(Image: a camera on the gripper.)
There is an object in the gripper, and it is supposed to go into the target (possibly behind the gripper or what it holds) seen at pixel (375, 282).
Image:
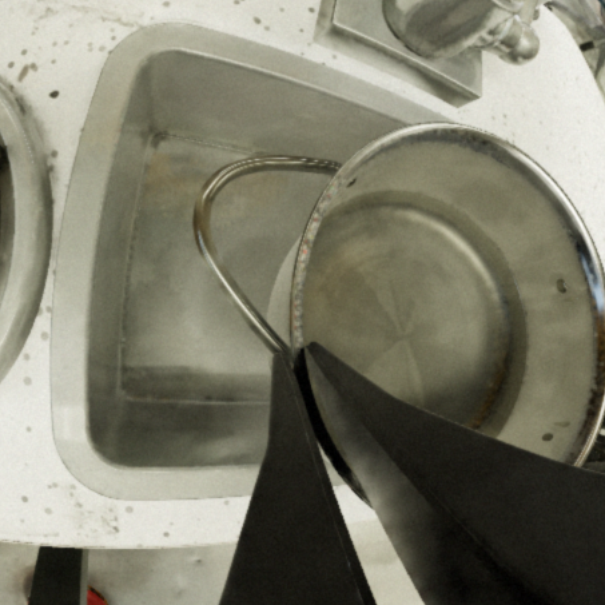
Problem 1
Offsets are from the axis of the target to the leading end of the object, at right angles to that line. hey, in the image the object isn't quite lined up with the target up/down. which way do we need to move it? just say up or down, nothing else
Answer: up
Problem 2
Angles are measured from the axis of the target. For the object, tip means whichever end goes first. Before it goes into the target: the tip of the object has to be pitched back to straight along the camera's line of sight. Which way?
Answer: Toward the lens
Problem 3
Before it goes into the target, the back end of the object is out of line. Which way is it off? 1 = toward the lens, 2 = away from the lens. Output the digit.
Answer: 1
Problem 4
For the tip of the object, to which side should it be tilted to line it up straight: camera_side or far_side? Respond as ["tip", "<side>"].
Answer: ["tip", "camera_side"]
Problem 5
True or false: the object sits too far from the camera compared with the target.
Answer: True
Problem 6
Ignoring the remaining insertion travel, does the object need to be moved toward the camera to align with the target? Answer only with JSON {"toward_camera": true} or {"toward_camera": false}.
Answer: {"toward_camera": true}
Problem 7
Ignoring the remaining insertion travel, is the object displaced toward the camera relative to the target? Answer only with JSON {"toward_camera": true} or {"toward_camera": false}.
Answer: {"toward_camera": false}
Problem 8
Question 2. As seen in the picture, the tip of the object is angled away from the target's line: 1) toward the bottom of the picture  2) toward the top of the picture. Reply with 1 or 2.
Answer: 1
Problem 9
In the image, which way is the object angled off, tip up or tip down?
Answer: Tip down
